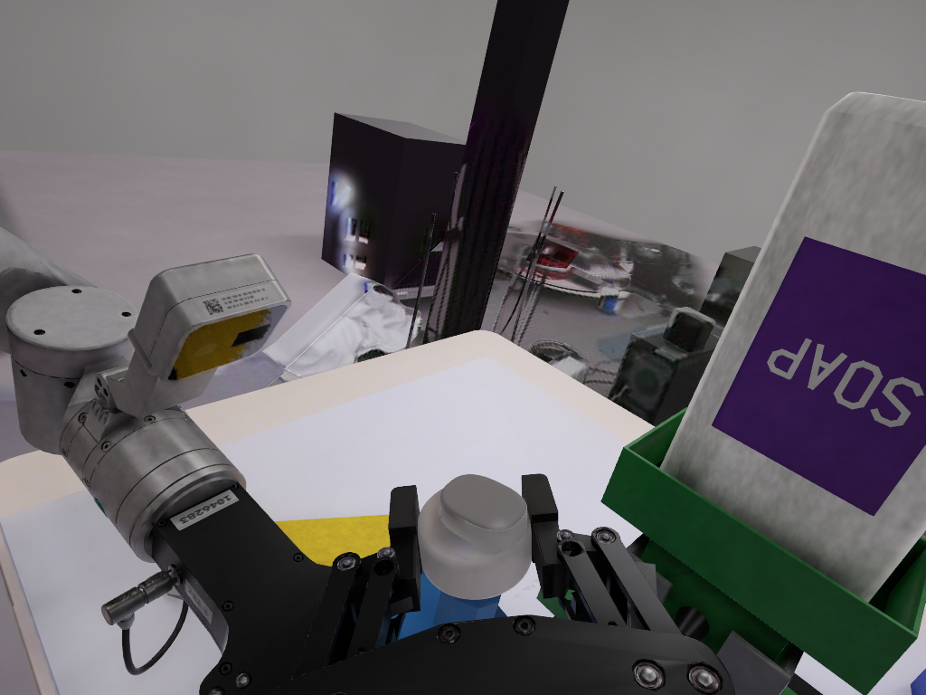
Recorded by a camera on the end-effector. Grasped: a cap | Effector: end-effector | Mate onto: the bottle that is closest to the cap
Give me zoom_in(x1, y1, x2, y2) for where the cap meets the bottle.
zoom_in(380, 460, 570, 650)
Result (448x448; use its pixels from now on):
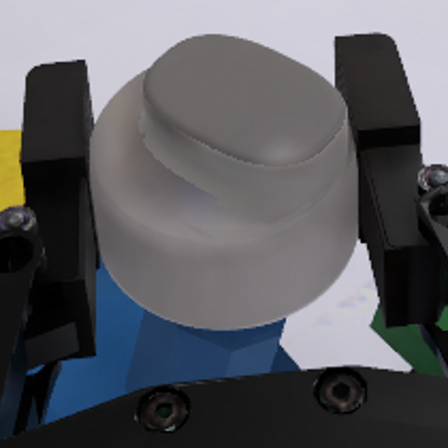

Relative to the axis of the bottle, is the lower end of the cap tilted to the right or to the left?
Right

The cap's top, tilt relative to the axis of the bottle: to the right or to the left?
Left

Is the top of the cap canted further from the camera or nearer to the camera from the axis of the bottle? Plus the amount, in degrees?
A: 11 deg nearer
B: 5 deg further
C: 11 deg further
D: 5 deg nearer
D

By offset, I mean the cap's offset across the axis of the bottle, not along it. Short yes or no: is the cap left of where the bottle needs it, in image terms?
Yes

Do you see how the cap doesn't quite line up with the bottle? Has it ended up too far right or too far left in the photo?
It's ended up too far left.

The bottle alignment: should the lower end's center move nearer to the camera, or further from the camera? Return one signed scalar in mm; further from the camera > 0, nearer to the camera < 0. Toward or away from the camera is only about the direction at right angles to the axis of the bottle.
-5.9
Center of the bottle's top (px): (224, 286)
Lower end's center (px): (227, 217)
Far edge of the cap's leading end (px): (254, 122)
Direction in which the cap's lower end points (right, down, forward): [0.07, 0.88, 0.47]
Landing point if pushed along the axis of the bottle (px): (219, 245)
